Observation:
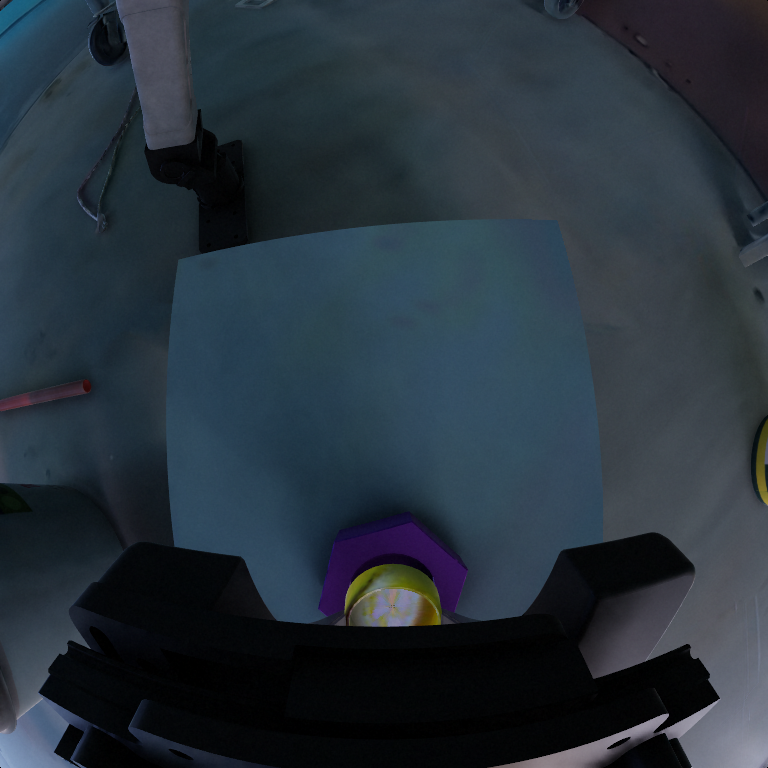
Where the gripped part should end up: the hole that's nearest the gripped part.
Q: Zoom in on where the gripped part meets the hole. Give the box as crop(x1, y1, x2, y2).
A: crop(330, 520, 490, 680)
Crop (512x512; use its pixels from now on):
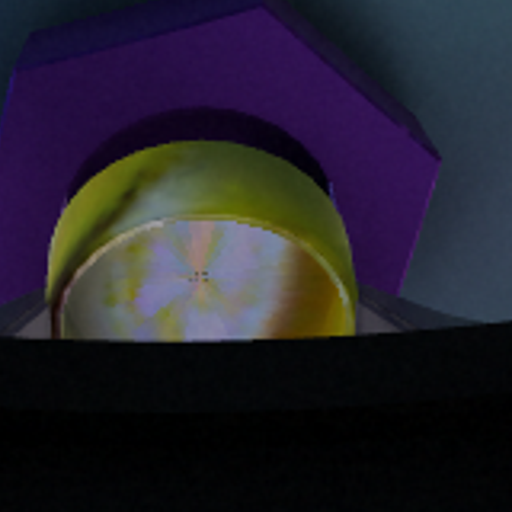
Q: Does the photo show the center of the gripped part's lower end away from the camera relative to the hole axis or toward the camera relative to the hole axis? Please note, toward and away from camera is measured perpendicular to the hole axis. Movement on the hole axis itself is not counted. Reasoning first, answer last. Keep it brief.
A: Leading end at (199, 267), hole at (199, 233)
Gap along the axis ≈ 18.5 mm
Pushed straight in, it lands at (197, 213)
Its miss has a component of 19.2 px toward the camera
Scale that way ≈ 6.1 px/mm
Offset = 19.2 / 6.1 = 3.1 mm
Answer: Toward
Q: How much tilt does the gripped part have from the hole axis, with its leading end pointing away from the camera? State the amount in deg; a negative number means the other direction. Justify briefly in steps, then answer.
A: If it were straight, the gripped part would be seen about 26° from end-on
It's seen about 30° from end-on
Its tail end leans 30 - 26 = 4° away from the camera, so its leading end points toward the camera
Answer: -4
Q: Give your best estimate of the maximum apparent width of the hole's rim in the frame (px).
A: 278
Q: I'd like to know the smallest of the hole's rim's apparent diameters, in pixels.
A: 240
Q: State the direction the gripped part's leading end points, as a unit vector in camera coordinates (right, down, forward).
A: [-0.01, 0.06, 1.00]
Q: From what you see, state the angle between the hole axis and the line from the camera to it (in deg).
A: 24
